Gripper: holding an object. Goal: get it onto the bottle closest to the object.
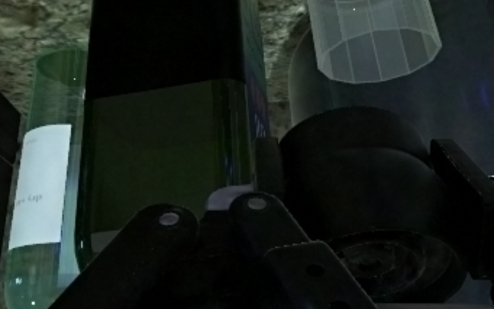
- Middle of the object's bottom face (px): (348, 160)
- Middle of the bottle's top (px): (378, 57)
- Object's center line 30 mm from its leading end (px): (366, 248)
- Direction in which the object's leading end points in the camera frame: [-0.01, -0.59, 0.81]
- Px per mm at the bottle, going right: 3.0
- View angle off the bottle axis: 65°
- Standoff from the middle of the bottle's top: 33.2 mm
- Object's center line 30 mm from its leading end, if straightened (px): (366, 264)
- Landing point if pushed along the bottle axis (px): (331, 64)
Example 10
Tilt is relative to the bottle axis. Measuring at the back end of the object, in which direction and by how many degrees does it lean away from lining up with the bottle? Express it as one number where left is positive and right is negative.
-3°
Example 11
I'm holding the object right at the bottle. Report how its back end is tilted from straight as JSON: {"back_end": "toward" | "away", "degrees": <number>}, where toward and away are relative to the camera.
{"back_end": "toward", "degrees": 23}
